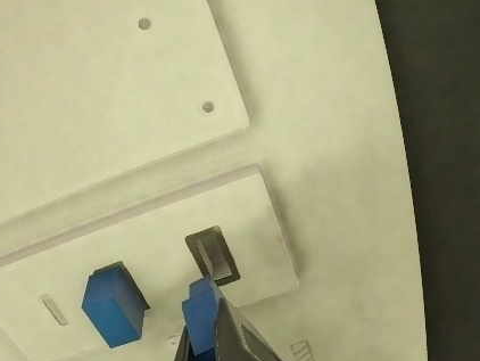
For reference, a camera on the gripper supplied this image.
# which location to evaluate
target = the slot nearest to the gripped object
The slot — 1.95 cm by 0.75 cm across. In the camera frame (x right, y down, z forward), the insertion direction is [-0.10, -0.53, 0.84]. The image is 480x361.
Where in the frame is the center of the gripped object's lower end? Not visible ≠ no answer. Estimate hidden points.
[215, 302]

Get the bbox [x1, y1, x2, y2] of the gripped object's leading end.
[188, 273, 241, 329]

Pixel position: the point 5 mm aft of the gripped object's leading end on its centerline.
[216, 312]

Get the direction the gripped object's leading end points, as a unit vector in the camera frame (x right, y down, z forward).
[-0.08, -0.42, 0.91]

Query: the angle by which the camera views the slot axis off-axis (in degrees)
36

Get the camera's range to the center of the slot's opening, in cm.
16.3 cm

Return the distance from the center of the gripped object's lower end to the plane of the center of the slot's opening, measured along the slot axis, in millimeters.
29

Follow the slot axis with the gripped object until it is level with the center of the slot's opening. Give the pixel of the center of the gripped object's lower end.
[209, 245]

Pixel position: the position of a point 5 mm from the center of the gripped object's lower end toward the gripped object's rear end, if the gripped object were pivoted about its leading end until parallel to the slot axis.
[217, 314]

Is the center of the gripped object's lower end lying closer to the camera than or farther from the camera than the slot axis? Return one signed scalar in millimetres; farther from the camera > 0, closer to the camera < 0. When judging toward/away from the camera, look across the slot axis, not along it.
-6

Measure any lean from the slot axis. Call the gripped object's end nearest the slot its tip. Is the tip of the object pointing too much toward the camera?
No

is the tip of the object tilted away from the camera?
yes

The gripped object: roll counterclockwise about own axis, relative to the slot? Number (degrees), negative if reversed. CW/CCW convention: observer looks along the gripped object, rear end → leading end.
+10
